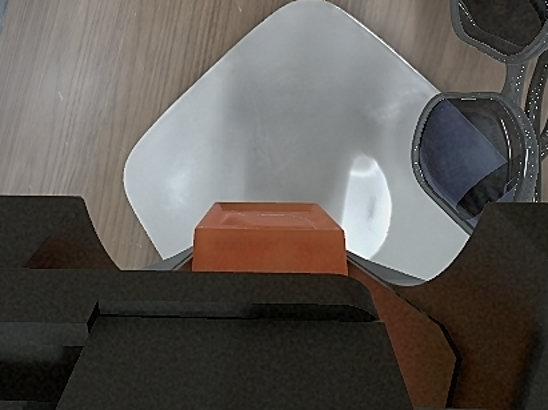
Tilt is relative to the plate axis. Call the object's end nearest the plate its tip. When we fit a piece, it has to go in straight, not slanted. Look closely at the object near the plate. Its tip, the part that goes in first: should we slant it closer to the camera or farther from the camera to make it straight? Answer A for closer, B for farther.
A

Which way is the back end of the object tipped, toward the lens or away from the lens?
Toward the lens

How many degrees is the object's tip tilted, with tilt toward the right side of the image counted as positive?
-9°

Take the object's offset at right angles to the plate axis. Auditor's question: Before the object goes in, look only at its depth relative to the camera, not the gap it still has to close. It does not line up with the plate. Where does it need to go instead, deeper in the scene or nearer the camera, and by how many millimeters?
Nearer the camera, 17.8 mm

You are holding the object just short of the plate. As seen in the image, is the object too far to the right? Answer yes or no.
No
